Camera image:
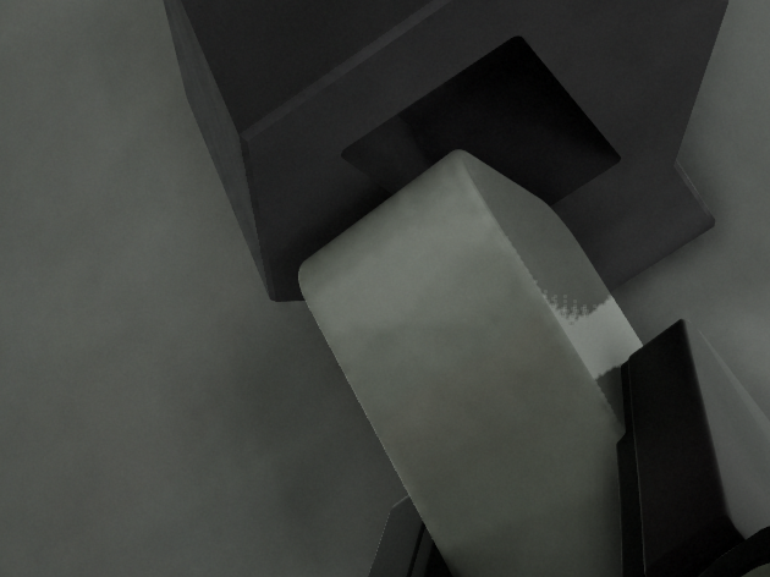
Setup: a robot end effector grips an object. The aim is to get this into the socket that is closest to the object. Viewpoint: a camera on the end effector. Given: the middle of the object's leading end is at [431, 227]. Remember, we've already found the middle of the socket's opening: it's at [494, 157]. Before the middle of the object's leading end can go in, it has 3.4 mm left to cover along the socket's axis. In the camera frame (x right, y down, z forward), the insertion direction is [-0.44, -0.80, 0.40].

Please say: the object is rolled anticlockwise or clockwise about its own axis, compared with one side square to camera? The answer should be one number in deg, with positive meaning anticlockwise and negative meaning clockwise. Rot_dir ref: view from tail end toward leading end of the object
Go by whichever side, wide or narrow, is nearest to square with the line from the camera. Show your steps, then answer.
Across its leading end, its midline runs from [358, 280] to [505, 172]
Square to the camera, that would run from [348, 274] to [512, 181]
So it's rolled about 16° anticlockwise
So: 16
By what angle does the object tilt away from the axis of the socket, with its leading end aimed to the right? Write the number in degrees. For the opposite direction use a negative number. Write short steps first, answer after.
Leading end at [431, 227]
30 mm back along its center line: [609, 533]
If it were straight, that would be at [585, 539]
The difference has a component of 22.7 px to the right
At about 13.15 px/mm, that's 22.7 / 13.15 = 1.7 mm
Its tail end leans asin(1.7 / 30) = 3° that way, so its leading end points to the left
So: -3
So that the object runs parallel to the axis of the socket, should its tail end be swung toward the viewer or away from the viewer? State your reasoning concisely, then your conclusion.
If it were straight, the object would be seen about 60° from end-on
It's seen about 65° from end-on
Its tail end leans 65 - 60 = 5° away from the viewer, so its leading end points toward the viewer
So: toward
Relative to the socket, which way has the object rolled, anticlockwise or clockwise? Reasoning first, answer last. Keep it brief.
Across its leading end, its midline runs from [358, 280] to [505, 172]
Matched to the socket, that would run from [356, 279] to [506, 173]
So it's rolled about 3° anticlockwise
So: anticlockwise
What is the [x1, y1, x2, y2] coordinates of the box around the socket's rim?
[336, 31, 622, 255]
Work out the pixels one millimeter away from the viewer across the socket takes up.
6.0
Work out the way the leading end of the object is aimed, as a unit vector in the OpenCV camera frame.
[-0.50, -0.81, 0.32]
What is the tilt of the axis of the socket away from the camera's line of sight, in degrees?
59
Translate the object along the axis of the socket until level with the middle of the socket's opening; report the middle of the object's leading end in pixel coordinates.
[415, 196]
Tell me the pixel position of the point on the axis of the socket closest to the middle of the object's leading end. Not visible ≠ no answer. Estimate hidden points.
[511, 187]
